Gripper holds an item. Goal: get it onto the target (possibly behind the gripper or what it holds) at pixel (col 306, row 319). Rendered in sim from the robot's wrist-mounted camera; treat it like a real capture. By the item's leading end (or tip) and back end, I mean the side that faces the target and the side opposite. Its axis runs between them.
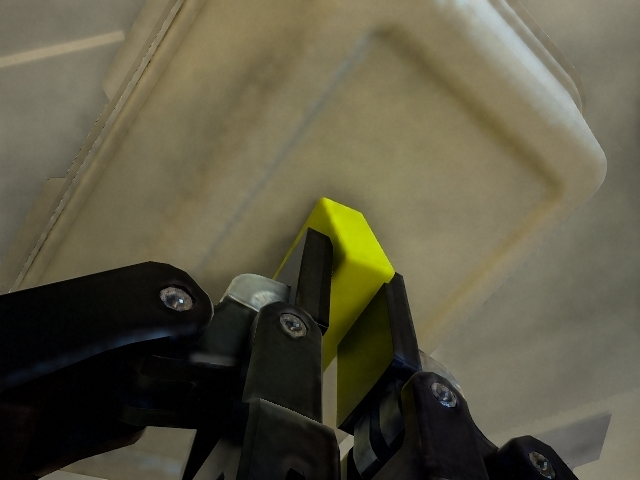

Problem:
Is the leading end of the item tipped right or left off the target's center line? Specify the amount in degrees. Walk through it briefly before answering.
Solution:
Leading end at [292, 283]
10 mm back along its center line: [298, 304]
If it were straight, that would be at [299, 304]
The difference has a component of 0.6 px left
At about 3.58 px/mm, that's 0.6 / 3.58 = 0.2 mm
Its back end leans asin(0.2 / 10) = 1° that way, so its leading end points right
Answer: 1° right
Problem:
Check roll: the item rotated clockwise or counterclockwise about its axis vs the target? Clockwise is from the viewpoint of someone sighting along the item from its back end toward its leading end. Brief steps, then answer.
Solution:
Across its leading end, its midline runs from [272, 276] to [313, 289]
Matched to the target, that would run from [273, 273] to [311, 291]
So it's rolled about 9° counterclockwise
Answer: Counterclockwise
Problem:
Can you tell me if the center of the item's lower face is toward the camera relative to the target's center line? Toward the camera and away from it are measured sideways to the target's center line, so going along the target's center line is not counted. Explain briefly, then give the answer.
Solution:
Leading end at [292, 283], target at [306, 319]
Gap along the axis ≈ 3.5 mm
Pushed straight on, it lands at [290, 276]
Its miss has a component of 45.9 px toward the camera
Scale that way ≈ 2.43 px/mm
Offset = 45.9 / 2.43 = 18.9 mm
Answer: Yes
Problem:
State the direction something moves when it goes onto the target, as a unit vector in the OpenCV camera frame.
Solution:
[-0.22, -0.53, 0.82]
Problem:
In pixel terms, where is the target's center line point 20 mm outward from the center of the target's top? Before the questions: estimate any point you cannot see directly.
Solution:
[320, 364]
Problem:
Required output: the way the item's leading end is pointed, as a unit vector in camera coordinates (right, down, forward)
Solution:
[-0.21, -0.54, 0.82]
